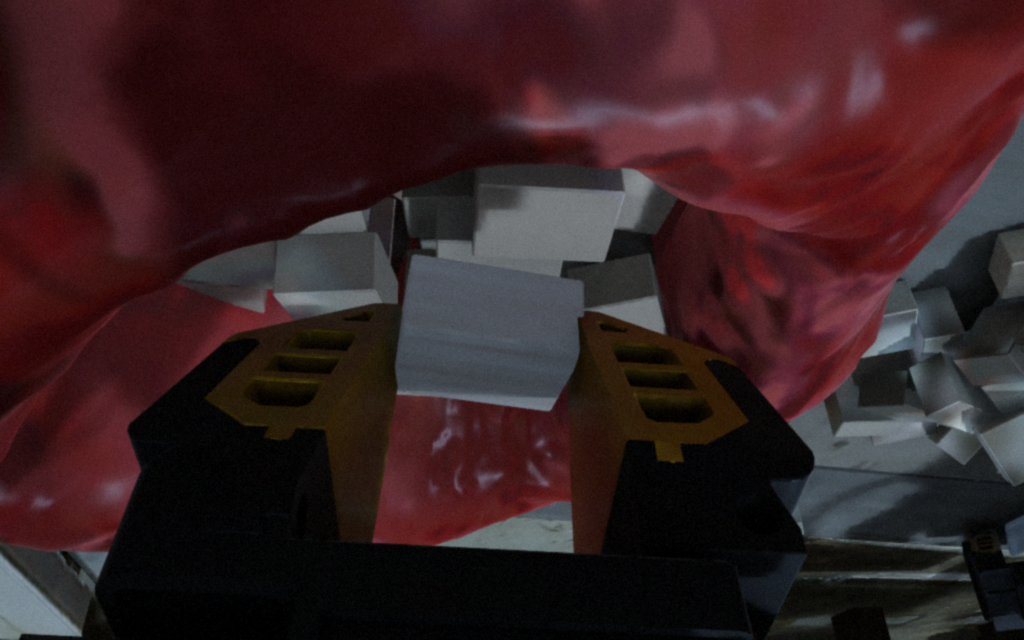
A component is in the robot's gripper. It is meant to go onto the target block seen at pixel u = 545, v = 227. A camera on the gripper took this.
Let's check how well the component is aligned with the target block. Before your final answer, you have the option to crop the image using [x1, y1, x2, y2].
[230, 0, 670, 440]
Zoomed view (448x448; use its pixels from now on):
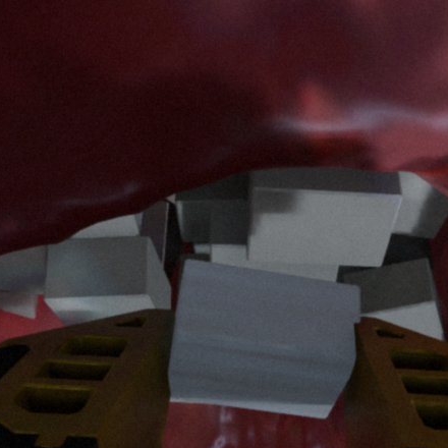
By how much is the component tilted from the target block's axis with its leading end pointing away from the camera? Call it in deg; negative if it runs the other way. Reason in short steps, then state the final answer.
Leading end at [262, 307]
10 mm back along its center line: [259, 347]
If it were straight, that would be at [262, 347]
The difference has a component of 0.6 px farther from the camera
At about 2.68 px/mm, that's 0.6 / 2.68 = 0.2 mm
Its back end leans asin(0.2 / 10) = 1° that way, so its leading end points closer to the camera
Answer: -1
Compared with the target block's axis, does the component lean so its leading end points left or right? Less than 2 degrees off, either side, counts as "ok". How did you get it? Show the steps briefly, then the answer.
Leading end at [262, 307]
10 mm back along its center line: [259, 347]
If it were straight, that would be at [262, 347]
The difference has a component of 2.8 px left
At about 4.87 px/mm, that's 2.8 / 4.87 = 0.6 mm
Its back end leans asin(0.6 / 10) = 3° that way, so its leading end points right
Answer: Right
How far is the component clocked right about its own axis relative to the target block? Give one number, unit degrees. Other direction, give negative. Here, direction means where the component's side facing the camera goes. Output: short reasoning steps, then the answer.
Across its leading end, its midline runs from [178, 295] to [343, 320]
Matched to the target block, that would run from [178, 300] to [345, 314]
So it's rolled about 7° right
Answer: 7
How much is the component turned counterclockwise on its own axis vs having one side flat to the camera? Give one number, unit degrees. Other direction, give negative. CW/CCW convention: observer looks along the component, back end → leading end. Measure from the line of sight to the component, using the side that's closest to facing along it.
-9
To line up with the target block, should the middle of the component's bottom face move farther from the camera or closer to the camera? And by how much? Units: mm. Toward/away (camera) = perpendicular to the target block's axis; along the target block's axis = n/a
12.7 mm farther
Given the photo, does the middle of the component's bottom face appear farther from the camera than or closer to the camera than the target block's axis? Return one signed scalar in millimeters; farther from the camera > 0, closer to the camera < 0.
-12.7
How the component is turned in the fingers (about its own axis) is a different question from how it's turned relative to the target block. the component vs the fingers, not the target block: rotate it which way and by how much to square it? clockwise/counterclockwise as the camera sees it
counterclockwise, 9°
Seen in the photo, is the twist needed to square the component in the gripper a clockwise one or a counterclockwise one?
It's a counterclockwise twist.
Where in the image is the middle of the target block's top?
[321, 231]
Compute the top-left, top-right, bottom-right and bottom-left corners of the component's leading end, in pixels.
[185, 256], [361, 284], [327, 351], [172, 329]
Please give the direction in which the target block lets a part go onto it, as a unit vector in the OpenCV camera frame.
[-0.02, -0.82, 0.57]
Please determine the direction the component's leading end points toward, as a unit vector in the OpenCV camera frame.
[0.04, -0.84, 0.55]
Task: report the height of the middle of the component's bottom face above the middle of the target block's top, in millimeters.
32.0
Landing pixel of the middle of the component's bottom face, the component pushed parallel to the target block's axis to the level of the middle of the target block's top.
[261, 197]
